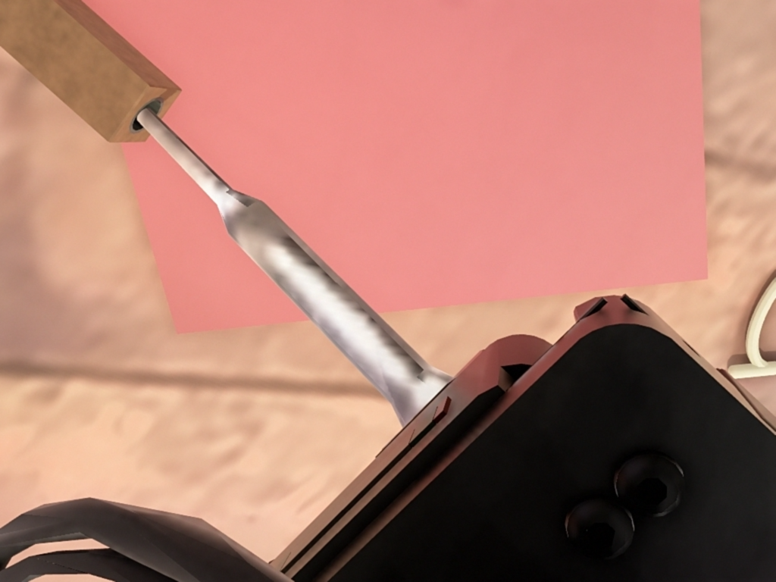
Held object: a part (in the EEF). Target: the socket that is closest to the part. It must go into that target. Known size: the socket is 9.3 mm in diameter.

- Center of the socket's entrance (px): (146, 115)
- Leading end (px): (143, 114)
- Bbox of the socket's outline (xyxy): [132, 99, 160, 130]
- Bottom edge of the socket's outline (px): (133, 130)
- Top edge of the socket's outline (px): (160, 100)
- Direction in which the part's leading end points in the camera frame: [-0.70, -0.70, 0.13]
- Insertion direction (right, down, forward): [-0.75, -0.66, 0.01]
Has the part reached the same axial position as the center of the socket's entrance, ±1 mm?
Yes
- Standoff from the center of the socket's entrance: 0 mm
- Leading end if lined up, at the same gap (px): (147, 116)
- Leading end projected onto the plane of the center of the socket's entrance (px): (142, 113)
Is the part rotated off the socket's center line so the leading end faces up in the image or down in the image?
Up
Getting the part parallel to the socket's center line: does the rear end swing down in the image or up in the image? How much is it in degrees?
Up, 4°
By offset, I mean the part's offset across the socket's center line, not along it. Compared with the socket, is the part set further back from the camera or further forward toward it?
Further forward
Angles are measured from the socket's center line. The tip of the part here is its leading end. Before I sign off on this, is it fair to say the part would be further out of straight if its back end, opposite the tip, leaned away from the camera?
No
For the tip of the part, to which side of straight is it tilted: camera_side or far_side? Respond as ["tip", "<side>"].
["tip", "far_side"]
